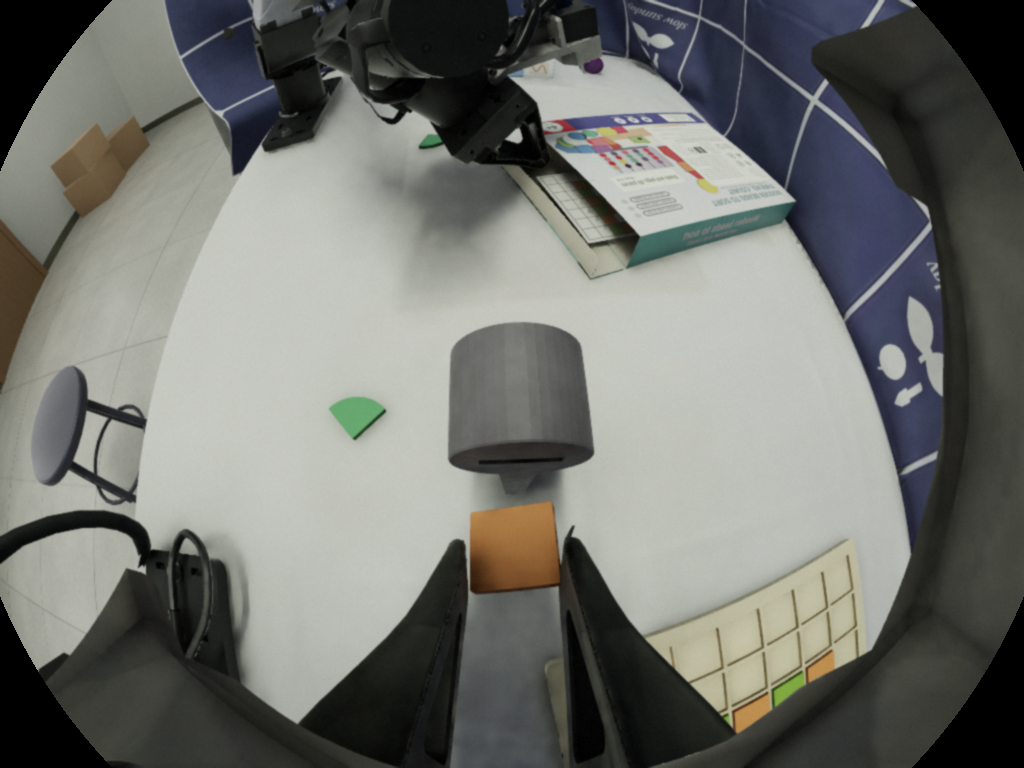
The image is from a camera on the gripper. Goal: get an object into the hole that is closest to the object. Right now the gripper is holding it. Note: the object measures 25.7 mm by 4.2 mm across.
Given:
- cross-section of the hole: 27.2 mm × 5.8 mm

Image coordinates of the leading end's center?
(511, 509)

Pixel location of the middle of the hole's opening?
(521, 461)

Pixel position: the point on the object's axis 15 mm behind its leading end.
(514, 555)

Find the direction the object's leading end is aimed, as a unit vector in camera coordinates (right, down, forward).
[-0.05, -0.71, 0.70]

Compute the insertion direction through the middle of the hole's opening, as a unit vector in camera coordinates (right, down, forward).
[-0.04, -0.91, 0.41]

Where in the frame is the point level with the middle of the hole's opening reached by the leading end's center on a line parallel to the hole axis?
(509, 461)

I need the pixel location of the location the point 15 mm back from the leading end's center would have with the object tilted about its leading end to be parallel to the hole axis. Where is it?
(513, 557)

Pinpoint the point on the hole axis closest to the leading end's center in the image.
(523, 508)

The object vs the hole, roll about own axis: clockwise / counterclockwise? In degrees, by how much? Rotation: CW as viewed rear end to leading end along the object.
14° counterclockwise

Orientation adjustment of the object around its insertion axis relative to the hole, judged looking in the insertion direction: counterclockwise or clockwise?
clockwise

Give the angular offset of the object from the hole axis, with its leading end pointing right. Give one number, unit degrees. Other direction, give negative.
-1

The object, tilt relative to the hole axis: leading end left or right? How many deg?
1° left

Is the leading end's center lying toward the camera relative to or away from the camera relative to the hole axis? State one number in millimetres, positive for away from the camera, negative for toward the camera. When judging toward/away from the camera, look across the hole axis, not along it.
+0.1

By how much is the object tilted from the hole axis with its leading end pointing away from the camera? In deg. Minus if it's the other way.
+20

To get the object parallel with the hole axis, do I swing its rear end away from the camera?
Yes

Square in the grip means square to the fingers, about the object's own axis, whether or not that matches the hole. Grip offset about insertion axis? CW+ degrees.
-14°

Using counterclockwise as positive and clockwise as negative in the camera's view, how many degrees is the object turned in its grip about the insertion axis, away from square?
+14°
